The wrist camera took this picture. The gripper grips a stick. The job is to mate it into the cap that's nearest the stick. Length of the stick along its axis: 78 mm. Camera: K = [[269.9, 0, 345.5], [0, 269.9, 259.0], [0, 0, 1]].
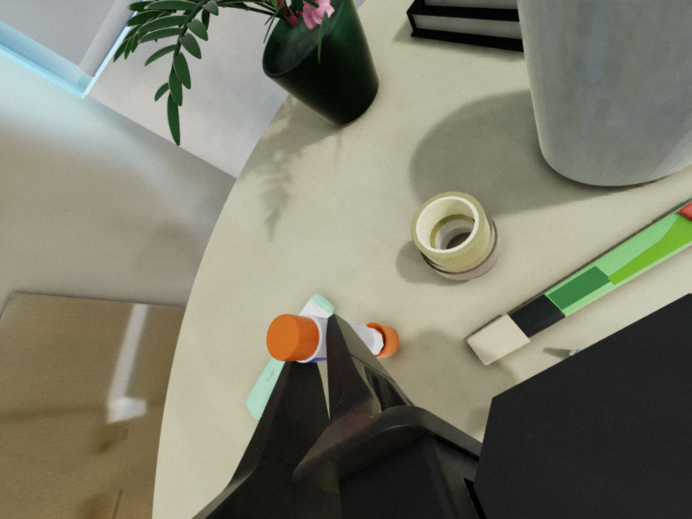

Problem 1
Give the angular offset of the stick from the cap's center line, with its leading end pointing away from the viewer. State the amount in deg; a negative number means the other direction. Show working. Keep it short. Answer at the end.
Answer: If it were straight, the stick would be seen about 28° from end-on
It's seen about 27° from end-on
Its tail end leans 28 - 27 = 1° toward the viewer, so its leading end points away from the viewer
Answer: +1

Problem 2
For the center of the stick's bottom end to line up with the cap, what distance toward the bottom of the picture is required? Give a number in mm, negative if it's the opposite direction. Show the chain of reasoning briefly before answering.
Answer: Leading end at [371, 342], cap at [372, 339]
Gap along the axis ≈ 2.5 mm
Pushed straight in, it lands at [373, 342]
Its miss has a component of 2.4 px toward the bottom of the picture
Scale that way ≈ 1.63 px/mm
Offset = 2.4 / 1.63 = 1.5 mm
Answer: -1.5
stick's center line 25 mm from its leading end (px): [350, 340]
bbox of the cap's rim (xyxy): [360, 325, 385, 354]
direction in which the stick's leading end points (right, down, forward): [0.54, 0.27, 0.80]
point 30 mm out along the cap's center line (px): [347, 337]
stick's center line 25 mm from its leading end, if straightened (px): [350, 340]
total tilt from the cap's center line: 1°
